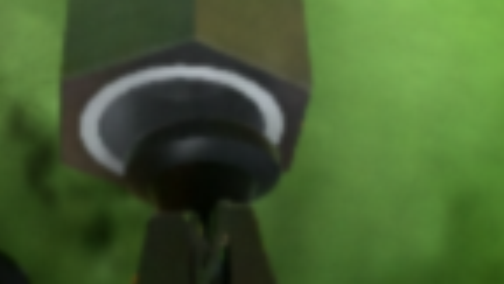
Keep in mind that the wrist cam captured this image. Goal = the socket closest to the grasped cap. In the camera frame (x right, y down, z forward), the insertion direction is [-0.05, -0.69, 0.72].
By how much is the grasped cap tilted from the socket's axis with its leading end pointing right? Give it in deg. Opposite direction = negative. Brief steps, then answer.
Leading end at (201, 153)
10 mm back along its center line: (204, 247)
If it were straight, that would be at (203, 242)
The difference has a component of 1.1 px right
At about 10.51 px/mm, that's 1.1 / 10.51 = 0.1 mm
Its back end leans asin(0.1 / 10) = 1° that way, so its leading end points left
=> -1
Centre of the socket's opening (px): (182, 129)
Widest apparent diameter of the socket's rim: 169 px
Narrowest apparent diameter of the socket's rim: 99 px
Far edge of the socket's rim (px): (183, 176)
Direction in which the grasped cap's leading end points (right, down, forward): [-0.05, -0.76, 0.65]
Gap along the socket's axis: 2.8 mm
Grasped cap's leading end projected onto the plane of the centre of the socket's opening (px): (201, 130)
